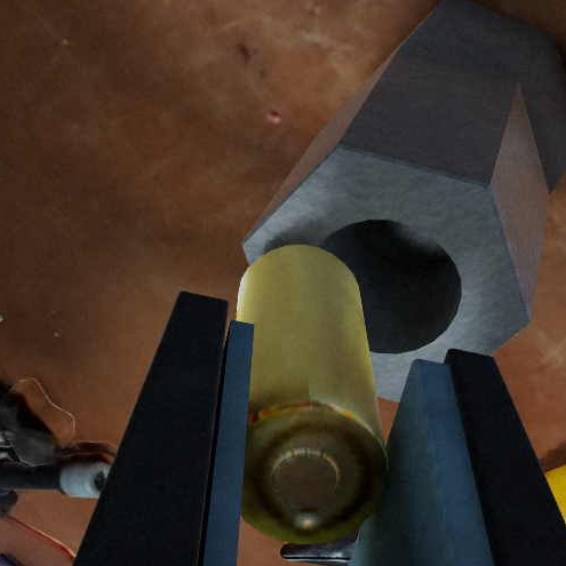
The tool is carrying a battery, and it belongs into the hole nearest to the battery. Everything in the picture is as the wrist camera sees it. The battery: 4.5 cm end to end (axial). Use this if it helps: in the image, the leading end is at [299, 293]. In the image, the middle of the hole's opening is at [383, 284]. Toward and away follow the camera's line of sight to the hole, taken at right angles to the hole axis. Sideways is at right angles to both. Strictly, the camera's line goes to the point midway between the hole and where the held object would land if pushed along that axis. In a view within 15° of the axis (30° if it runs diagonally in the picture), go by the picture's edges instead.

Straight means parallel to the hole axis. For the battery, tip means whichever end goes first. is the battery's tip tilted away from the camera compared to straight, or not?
yes
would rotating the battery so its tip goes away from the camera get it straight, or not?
no
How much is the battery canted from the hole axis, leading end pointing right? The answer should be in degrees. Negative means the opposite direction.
-11
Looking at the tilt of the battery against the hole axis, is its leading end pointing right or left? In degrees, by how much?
left, 11°
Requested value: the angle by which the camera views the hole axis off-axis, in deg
27°
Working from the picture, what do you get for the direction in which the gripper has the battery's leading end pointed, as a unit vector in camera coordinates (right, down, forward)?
[-0.07, -0.35, 0.93]
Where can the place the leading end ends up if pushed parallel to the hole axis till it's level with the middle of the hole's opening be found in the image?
[307, 278]
